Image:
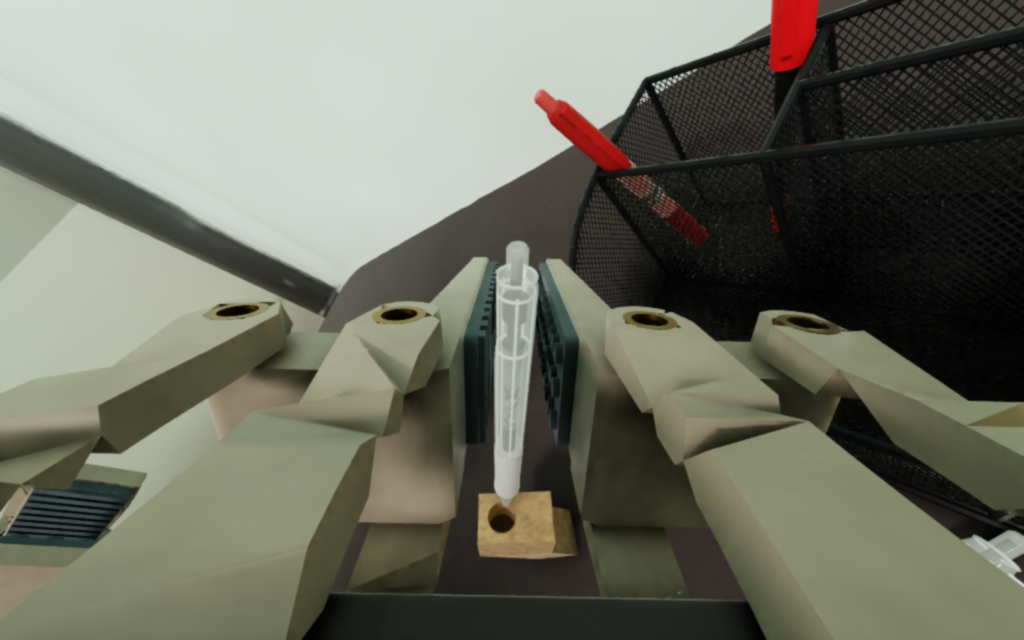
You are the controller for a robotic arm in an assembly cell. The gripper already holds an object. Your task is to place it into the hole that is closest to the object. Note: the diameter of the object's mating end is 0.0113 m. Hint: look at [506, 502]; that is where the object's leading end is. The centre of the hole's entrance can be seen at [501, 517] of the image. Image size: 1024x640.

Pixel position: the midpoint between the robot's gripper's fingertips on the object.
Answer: [516, 295]
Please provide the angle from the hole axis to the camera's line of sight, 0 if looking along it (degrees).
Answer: 16.3°
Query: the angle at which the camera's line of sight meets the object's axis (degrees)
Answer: 21.2°
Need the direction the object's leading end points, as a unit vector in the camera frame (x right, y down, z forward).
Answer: [-0.03, 0.75, 0.67]
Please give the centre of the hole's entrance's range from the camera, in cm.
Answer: 19.9 cm
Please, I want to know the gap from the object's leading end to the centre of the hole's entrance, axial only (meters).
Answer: 0.001 m
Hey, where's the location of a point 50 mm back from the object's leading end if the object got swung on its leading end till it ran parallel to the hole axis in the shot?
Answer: [506, 458]
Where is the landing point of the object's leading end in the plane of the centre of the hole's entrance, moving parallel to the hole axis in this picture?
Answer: [506, 502]
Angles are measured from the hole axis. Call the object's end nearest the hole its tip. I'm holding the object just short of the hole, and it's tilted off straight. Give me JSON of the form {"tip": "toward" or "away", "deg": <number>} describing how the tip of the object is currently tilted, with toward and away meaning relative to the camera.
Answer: {"tip": "toward", "deg": 2.9}
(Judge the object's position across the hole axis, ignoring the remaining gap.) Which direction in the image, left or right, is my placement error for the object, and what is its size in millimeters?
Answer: Right, 2 mm
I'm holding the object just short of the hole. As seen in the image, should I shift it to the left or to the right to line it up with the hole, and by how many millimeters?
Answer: To the left, 2 mm
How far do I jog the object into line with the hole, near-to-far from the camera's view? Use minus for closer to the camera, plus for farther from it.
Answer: -6 mm
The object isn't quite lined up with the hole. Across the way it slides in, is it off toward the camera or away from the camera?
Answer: away
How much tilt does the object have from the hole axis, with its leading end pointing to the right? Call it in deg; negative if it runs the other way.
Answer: -1.1
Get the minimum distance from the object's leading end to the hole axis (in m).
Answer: 0.007 m
